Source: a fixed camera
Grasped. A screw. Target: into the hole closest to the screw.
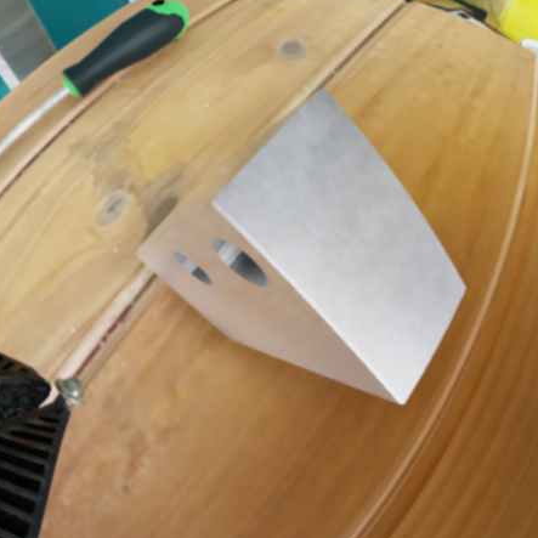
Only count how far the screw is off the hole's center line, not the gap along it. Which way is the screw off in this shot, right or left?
It's off to the left.
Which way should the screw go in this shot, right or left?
It should go right.
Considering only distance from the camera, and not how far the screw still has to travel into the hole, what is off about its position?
It is too close to the camera
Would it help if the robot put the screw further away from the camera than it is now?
Yes
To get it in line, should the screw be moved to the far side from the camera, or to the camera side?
To the far side from the camera, 2.1 mm.
